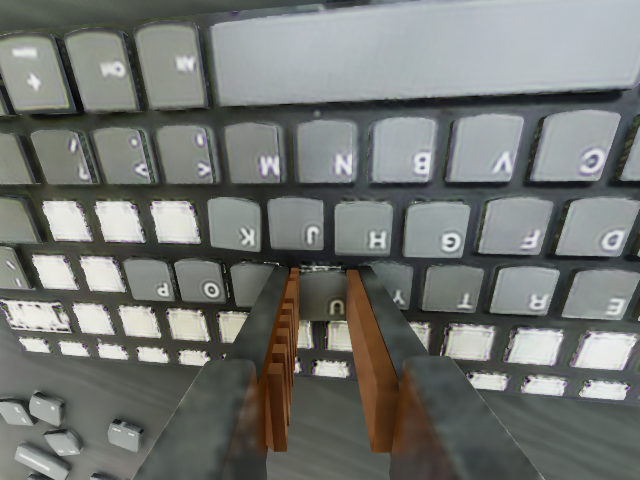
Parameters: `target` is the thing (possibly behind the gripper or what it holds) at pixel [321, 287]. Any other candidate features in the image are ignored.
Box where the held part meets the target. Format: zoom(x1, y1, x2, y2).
zoom(270, 230, 370, 330)
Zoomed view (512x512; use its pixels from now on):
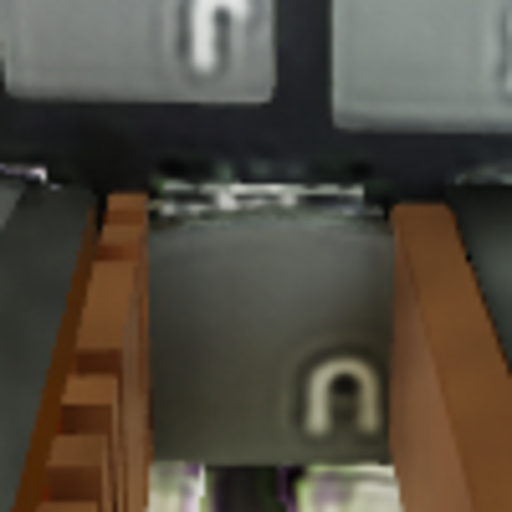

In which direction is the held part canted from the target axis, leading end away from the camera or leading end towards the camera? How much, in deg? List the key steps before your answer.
If it were straight, the held part would be seen about 32° from end-on
It's seen about 30° from end-on
Its tail end leans 32 - 30 = 2° towards the camera, so its leading end points away from the camera
=> away, 2°

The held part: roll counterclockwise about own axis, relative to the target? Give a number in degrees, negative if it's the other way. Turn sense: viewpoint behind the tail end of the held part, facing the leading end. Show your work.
Across its leading end, its midline runs from (134, 328) to (404, 331)
Matched to the target, that would run from (135, 333) to (404, 326)
So it's rolled about 2° clockwise
=> -2

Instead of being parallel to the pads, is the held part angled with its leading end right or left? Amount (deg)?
Can't tell exactly from this view: probably between 24° left and 9° right. A closer look or another angle would help.

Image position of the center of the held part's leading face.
(269, 329)

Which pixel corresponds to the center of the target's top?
(265, 295)

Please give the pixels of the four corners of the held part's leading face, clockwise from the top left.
(133, 204), (411, 207), (397, 446), (136, 444)

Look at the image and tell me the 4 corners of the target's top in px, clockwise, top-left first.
(145, 189), (383, 196), (381, 396), (156, 385)

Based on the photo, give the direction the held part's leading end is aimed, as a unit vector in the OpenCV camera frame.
[-0.01, -0.30, 0.95]

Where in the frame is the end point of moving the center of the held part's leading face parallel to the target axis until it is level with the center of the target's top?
(276, 296)

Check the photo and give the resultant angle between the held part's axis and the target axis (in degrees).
8°
